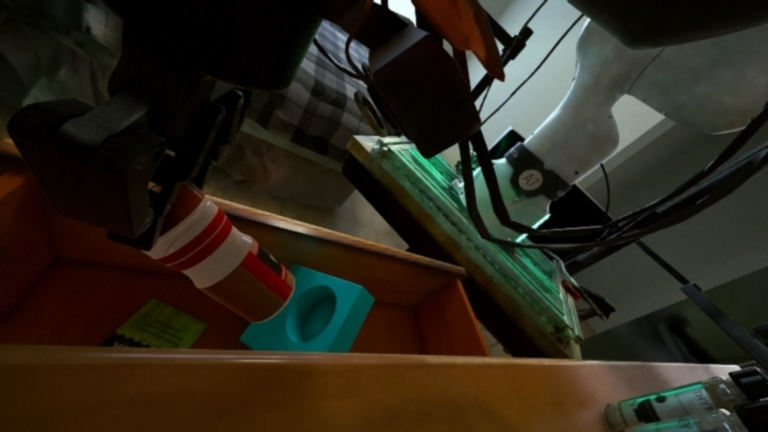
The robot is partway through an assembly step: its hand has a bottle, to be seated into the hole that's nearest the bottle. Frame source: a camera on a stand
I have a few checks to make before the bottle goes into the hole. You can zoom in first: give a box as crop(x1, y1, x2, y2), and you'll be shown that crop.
crop(130, 120, 400, 390)
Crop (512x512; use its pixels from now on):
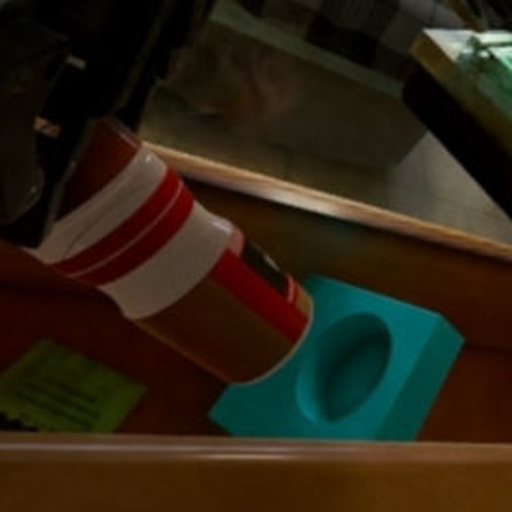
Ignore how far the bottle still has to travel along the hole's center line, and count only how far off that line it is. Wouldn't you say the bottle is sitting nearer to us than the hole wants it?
No
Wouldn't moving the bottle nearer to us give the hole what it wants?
Yes
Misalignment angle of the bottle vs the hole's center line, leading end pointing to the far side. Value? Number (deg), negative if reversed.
-1
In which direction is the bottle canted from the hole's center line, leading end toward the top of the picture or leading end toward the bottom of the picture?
down
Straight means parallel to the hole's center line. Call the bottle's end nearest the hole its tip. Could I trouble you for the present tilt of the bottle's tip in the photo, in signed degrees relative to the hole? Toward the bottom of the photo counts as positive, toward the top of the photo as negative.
+3°
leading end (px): (271, 336)
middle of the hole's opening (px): (343, 363)
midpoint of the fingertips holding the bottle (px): (59, 182)
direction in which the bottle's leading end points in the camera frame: [0.39, 0.70, 0.60]
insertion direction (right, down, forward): [0.41, 0.66, 0.63]
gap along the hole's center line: 27 mm
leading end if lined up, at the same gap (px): (310, 339)
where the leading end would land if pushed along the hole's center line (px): (305, 358)
